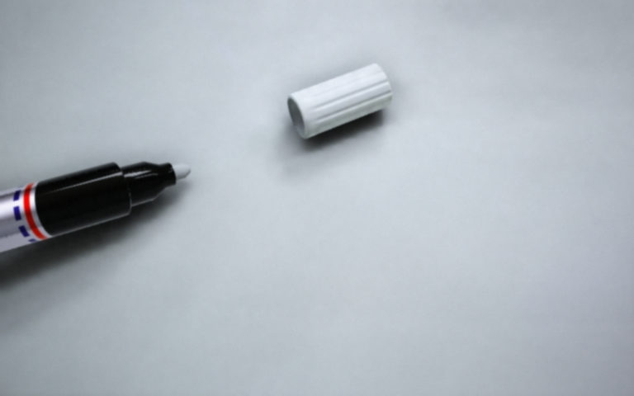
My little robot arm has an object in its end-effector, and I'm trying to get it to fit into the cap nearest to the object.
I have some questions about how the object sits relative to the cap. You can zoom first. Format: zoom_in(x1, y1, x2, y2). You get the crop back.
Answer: zoom_in(50, 0, 400, 350)
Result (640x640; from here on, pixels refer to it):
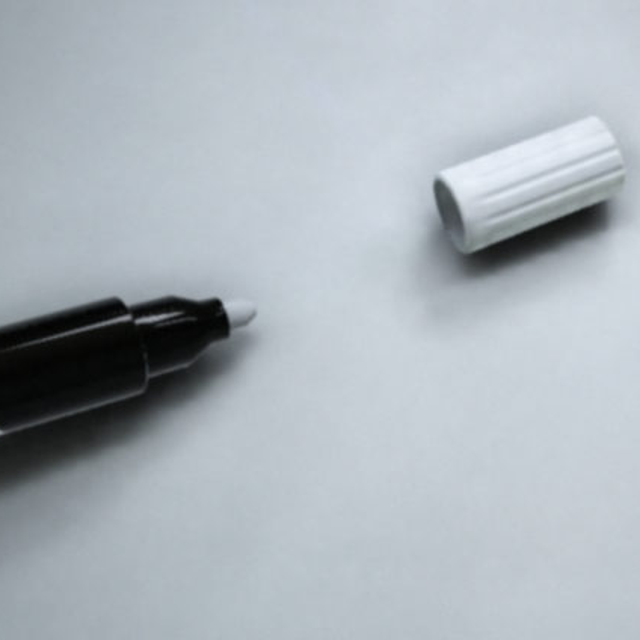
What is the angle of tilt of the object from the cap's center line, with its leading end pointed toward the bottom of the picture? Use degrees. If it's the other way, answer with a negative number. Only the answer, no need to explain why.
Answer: +5
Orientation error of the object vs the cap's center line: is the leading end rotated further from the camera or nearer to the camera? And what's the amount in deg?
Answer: 10 degrees further
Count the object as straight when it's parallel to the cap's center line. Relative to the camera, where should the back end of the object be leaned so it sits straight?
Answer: Away from the camera
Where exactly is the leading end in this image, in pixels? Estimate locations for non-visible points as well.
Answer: (256, 308)
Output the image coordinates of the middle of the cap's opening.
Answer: (450, 214)
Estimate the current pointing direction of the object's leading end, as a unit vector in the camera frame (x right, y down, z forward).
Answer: [0.87, -0.27, 0.41]
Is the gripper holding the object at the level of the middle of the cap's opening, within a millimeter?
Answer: no
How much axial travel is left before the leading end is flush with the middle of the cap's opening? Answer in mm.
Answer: 33.6 mm
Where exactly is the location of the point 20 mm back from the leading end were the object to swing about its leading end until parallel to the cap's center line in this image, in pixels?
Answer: (134, 355)
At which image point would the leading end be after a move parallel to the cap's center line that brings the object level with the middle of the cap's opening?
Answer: (455, 231)
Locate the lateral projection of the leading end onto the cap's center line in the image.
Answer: (250, 290)
